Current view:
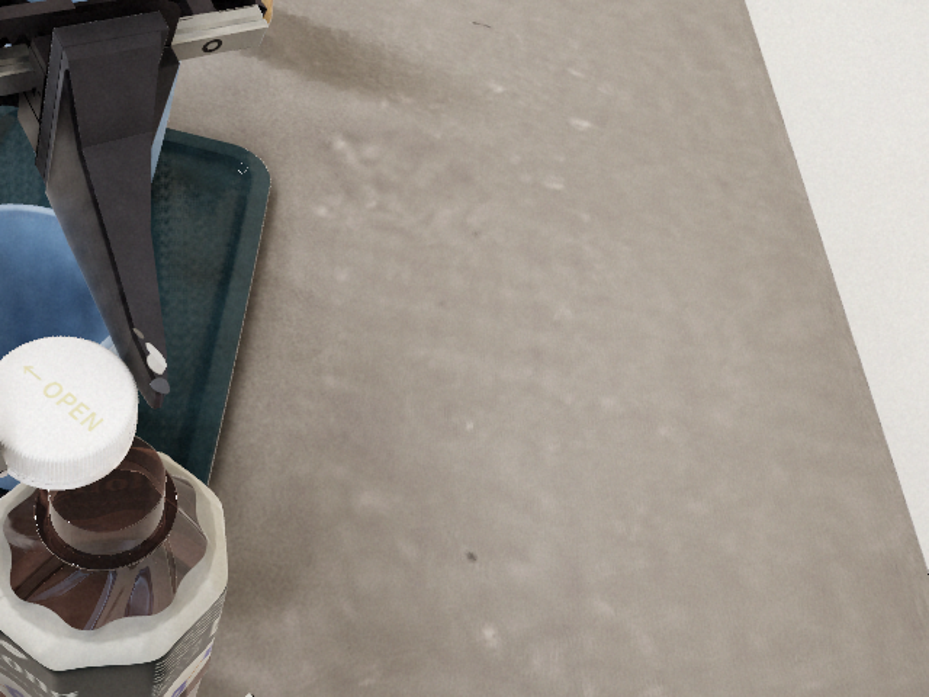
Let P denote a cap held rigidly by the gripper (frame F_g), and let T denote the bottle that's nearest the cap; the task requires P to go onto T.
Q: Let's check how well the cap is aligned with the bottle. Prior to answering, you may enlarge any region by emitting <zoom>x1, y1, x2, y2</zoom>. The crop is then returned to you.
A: <zoom>0, 340, 300, 640</zoom>
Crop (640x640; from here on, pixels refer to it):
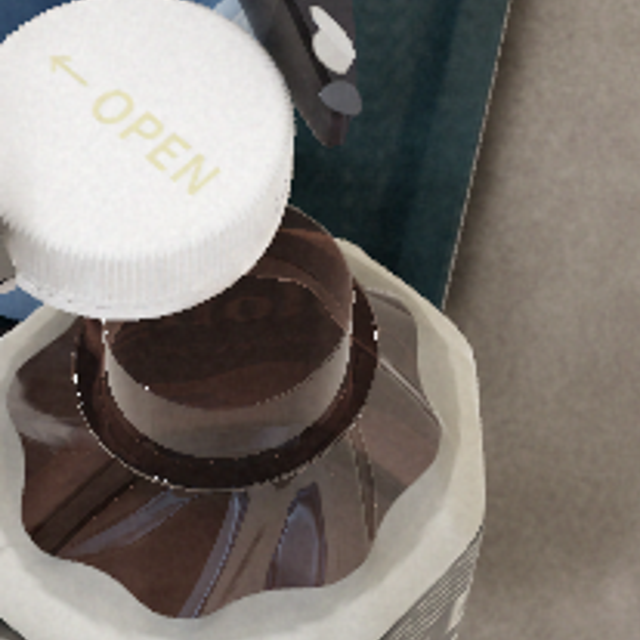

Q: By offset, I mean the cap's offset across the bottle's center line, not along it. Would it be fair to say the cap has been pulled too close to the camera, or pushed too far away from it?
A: pushed

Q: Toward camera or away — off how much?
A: 12 mm away from the camera.
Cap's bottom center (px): (133, 185)
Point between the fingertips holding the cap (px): (177, 217)
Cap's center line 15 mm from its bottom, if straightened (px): (127, 109)
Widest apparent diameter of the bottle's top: 256 px
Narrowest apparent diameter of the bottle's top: 212 px
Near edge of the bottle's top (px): (235, 408)

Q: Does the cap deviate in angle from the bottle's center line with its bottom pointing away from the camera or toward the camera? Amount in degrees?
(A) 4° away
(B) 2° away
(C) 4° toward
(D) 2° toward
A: A

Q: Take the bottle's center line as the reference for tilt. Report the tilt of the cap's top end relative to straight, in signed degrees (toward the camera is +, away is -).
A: +4°
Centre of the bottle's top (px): (229, 297)
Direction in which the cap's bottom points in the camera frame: [-0.34, 0.50, 0.79]

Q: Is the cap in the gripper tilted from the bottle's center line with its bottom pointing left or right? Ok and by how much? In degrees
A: Left, 1°
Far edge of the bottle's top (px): (223, 193)

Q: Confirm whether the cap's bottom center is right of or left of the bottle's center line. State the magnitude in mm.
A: Left, 9 mm

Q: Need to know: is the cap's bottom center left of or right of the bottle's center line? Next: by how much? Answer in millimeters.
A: Left, 9 mm
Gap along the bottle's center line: 3 mm
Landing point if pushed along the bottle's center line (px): (134, 199)
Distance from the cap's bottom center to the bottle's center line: 15 mm
